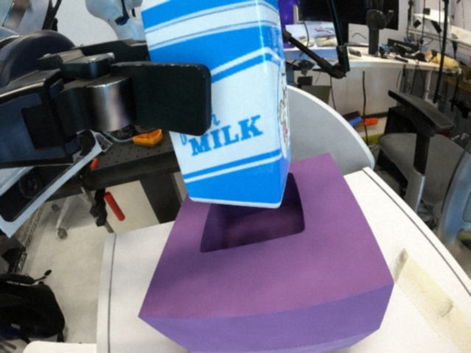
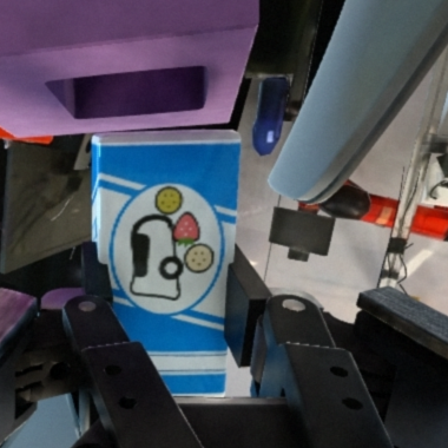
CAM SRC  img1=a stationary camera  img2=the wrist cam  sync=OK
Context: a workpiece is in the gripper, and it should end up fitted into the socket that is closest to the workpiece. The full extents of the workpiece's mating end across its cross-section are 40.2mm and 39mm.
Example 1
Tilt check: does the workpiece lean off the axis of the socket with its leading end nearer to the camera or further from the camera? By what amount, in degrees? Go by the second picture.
13° nearer
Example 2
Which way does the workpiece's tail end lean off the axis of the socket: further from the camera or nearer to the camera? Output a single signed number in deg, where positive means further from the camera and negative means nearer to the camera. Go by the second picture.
13
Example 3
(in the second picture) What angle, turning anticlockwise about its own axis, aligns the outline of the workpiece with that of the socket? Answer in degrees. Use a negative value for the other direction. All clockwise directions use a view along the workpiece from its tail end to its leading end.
13
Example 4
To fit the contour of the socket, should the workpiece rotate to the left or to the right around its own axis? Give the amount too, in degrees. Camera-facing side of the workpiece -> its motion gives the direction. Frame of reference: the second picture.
13° left
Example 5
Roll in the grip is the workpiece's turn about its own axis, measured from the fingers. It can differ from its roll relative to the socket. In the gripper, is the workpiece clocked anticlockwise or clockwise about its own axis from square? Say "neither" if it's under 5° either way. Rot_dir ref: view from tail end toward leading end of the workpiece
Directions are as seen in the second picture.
neither
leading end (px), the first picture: (244,179)
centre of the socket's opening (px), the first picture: (251,208)
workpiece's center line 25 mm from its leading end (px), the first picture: (236,128)
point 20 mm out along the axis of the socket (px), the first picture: (235,172)
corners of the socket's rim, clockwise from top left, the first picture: (213,192), (293,170), (307,230), (197,253)
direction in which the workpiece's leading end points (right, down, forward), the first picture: [0.15, 0.83, 0.54]
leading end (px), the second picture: (158,131)
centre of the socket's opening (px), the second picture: (131,96)
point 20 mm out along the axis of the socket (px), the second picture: (132,162)
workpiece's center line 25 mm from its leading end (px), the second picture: (156,214)
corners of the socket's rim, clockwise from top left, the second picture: (41,80), (210,63), (205,109), (75,120)
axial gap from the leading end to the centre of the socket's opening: 11 mm
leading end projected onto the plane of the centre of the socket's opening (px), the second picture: (158,94)
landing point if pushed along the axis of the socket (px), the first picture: (252,197)
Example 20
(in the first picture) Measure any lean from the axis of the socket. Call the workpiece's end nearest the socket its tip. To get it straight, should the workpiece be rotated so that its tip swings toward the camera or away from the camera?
Toward the camera
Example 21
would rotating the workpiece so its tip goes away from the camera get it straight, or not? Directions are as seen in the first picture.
no
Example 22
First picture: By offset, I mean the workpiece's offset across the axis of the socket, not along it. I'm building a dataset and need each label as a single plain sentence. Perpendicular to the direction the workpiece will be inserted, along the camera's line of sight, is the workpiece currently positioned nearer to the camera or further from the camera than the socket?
It is positioned further from the camera.
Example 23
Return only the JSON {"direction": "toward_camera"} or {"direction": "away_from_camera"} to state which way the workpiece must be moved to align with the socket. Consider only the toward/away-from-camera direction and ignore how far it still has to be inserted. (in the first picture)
{"direction": "toward_camera"}
